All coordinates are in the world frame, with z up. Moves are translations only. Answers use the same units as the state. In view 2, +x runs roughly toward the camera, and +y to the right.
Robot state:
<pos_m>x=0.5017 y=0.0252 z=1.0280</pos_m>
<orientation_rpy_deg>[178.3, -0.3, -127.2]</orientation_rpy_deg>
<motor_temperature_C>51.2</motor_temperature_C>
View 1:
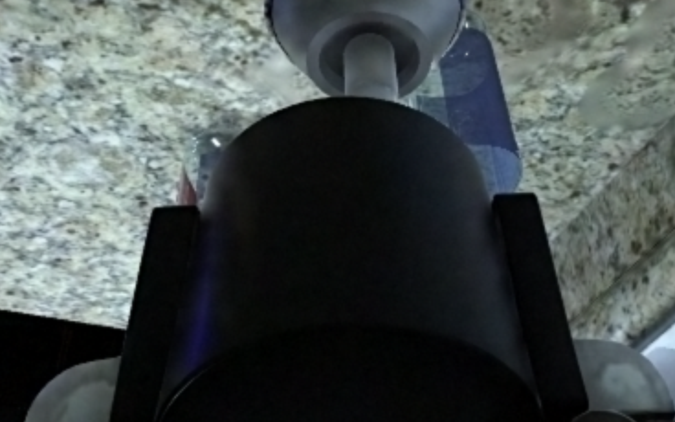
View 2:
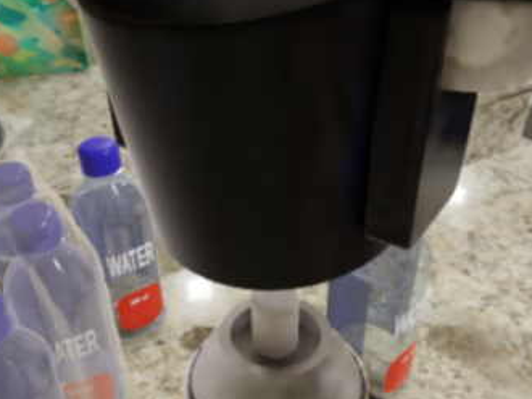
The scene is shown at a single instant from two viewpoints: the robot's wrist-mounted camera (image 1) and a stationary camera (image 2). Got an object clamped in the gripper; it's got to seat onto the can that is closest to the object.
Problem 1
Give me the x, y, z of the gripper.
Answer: x=0.5017 y=0.0252 z=1.0280
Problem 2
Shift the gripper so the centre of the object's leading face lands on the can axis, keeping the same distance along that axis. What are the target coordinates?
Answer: x=0.4913 y=0.0252 z=1.0280
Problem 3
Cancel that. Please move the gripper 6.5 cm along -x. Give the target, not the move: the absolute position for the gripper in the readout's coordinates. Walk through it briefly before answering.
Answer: Now at x=0.5017 y=0.0252 z=1.0280
Move by x=-0.0650 y=0.0000 z=0.0000
x: 0.5017 - 0.0650 = 0.4367
y: 0.0252 + 0.0000 = 0.0252
z: 1.0280 + 0.0000 = 1.0280
=> x=0.4367 y=0.0252 z=1.0280
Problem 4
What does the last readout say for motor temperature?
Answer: 51.2 C
